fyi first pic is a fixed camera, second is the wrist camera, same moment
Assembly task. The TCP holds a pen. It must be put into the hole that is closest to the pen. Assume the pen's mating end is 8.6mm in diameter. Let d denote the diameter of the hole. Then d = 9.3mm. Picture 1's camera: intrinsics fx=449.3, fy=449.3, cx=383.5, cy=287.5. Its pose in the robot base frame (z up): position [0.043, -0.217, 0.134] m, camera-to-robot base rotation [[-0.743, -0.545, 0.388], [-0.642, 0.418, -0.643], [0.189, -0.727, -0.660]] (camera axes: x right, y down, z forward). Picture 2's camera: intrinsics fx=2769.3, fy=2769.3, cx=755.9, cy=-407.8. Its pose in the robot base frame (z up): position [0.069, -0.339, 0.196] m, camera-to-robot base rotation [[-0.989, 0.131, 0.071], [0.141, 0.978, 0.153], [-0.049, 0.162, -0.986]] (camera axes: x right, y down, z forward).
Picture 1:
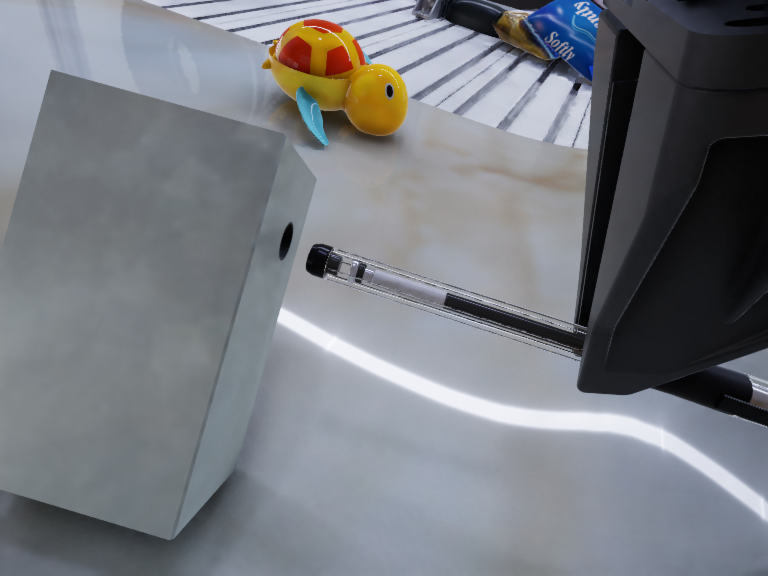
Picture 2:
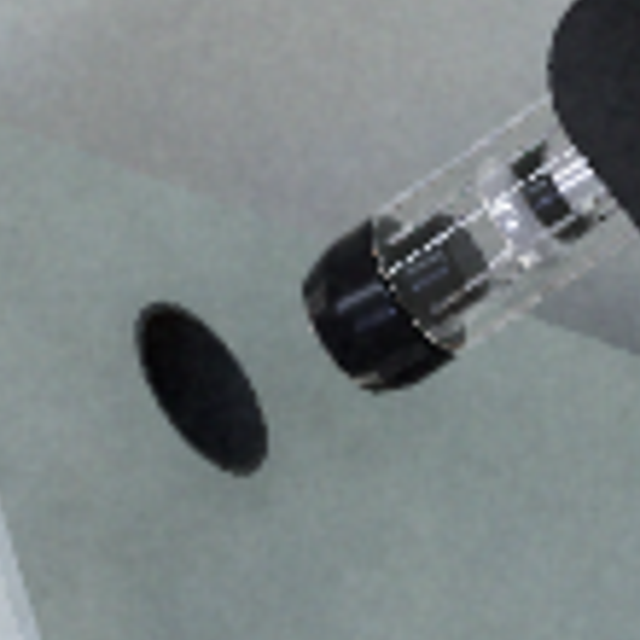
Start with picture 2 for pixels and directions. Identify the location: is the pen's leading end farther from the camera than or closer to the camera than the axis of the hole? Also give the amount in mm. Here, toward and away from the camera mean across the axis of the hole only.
Farther, 1.5 mm
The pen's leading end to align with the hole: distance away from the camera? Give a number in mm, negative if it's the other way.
-1.5
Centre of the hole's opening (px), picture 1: (286, 241)
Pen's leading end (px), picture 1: (310, 257)
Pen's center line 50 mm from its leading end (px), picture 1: (497, 317)
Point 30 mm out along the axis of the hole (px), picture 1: (397, 272)
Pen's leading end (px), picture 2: (342, 334)
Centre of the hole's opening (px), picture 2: (202, 387)
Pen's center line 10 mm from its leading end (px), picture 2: (496, 230)
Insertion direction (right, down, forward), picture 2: [-0.79, 0.59, 0.14]
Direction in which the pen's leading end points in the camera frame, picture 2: [-0.81, 0.57, 0.11]
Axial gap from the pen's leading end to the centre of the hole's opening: 7.3 mm
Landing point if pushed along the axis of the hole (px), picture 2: (235, 411)
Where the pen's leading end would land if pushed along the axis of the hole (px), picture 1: (283, 249)
